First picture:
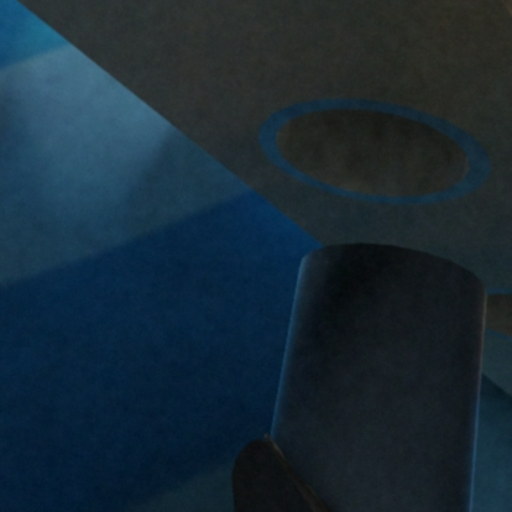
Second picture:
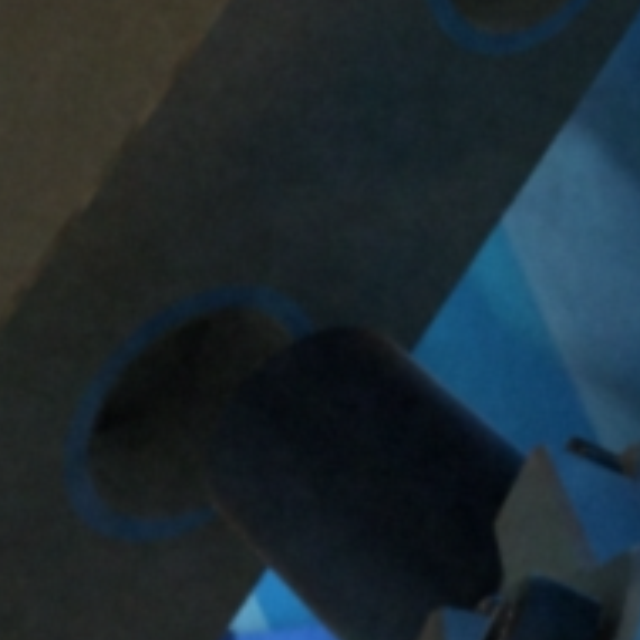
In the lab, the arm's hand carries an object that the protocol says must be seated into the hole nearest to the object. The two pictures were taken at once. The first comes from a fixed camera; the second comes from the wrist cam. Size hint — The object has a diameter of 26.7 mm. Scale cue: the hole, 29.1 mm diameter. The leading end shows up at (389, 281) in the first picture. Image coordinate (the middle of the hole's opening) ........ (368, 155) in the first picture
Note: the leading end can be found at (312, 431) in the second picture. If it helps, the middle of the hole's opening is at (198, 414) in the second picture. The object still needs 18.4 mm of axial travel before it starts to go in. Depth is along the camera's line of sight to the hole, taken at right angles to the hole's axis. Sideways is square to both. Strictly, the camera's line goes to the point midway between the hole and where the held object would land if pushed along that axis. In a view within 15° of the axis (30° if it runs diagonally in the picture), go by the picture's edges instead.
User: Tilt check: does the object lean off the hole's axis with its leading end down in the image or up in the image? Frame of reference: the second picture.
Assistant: up

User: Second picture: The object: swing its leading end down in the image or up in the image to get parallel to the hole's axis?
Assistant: down

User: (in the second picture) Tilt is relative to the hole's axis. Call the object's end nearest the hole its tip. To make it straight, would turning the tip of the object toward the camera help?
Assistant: Yes

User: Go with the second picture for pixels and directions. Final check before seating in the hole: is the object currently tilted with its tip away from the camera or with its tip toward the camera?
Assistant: It is tilted with its tip 3° away from the camera.
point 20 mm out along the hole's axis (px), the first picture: (346, 270)
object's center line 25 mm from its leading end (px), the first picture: (369, 441)
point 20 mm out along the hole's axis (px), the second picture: (296, 501)
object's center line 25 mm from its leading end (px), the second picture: (441, 553)
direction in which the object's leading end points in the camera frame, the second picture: [-0.67, -0.41, 0.62]
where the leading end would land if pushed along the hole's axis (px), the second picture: (220, 354)
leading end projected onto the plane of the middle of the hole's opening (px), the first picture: (407, 176)
